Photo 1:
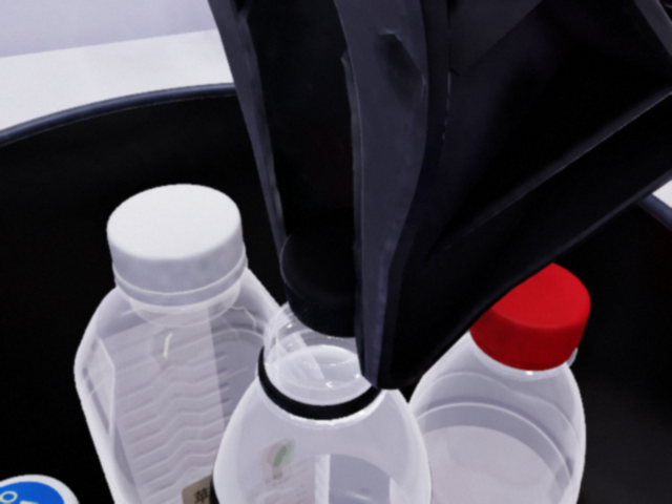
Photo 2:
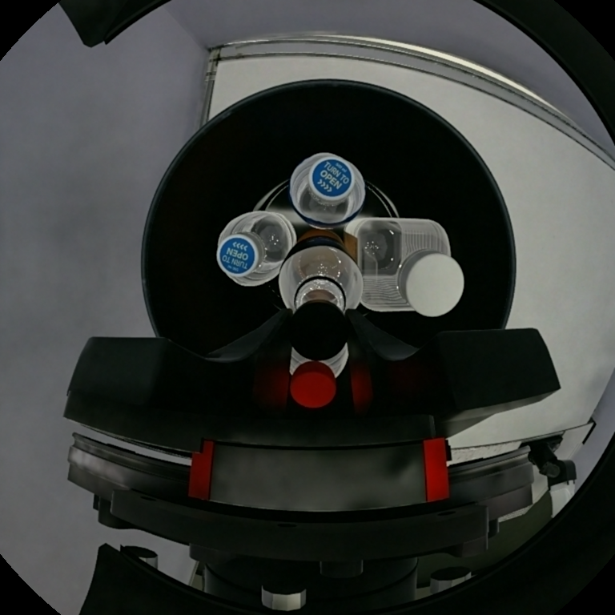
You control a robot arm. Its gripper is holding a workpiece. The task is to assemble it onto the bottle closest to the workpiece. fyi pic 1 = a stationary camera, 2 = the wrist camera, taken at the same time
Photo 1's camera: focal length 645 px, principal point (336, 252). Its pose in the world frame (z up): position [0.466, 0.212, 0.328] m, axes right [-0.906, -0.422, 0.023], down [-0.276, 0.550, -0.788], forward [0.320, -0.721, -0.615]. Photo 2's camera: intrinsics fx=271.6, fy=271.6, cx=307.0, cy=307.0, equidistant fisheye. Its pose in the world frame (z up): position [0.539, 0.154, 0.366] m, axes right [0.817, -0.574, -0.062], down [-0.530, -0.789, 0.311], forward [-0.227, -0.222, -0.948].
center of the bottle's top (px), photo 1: (323, 327)
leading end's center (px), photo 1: (353, 285)
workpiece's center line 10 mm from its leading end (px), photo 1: (349, 253)
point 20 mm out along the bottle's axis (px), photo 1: (324, 258)
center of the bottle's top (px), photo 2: (319, 308)
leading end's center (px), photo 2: (318, 327)
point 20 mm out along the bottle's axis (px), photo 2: (318, 321)
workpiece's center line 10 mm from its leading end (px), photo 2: (318, 332)
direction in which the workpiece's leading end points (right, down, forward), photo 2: [0.06, -0.15, 0.99]
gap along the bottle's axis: 9.5 mm
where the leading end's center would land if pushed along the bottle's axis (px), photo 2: (319, 321)
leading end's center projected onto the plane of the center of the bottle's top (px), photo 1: (352, 316)
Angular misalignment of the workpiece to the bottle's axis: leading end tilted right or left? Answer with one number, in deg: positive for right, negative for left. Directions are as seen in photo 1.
8
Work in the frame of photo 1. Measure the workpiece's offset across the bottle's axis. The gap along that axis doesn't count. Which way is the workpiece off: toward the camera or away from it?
Away from the camera, 3.8 mm.
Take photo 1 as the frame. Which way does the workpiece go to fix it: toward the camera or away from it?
Toward the camera, 3.8 mm.
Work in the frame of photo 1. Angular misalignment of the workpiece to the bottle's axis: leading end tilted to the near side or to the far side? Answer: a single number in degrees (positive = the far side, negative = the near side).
5
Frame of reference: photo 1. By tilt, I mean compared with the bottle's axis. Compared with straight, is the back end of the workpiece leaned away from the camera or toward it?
Toward the camera
